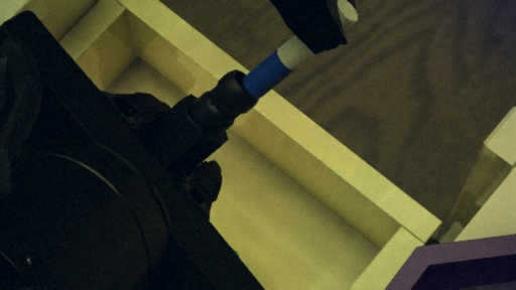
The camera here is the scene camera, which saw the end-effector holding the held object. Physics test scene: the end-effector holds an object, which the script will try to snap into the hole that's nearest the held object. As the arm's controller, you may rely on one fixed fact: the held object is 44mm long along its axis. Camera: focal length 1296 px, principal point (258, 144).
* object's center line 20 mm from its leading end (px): (294, 53)
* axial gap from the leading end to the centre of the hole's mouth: 1.1 mm
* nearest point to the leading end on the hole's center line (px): (249, 82)
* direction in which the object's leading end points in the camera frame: [-0.67, 0.52, 0.52]
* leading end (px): (251, 88)
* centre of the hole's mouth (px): (246, 84)
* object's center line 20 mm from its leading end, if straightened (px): (296, 49)
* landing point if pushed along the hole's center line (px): (249, 90)
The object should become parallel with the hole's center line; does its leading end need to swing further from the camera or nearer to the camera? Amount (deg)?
nearer, 10°
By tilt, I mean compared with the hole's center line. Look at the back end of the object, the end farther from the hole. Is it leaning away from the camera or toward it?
Toward it
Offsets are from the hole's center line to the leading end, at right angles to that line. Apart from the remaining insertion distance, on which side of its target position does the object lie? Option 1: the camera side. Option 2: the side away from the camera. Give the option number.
1
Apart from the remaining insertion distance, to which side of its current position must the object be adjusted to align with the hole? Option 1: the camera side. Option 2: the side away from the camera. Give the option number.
2
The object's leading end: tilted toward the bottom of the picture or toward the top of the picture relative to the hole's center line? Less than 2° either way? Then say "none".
none
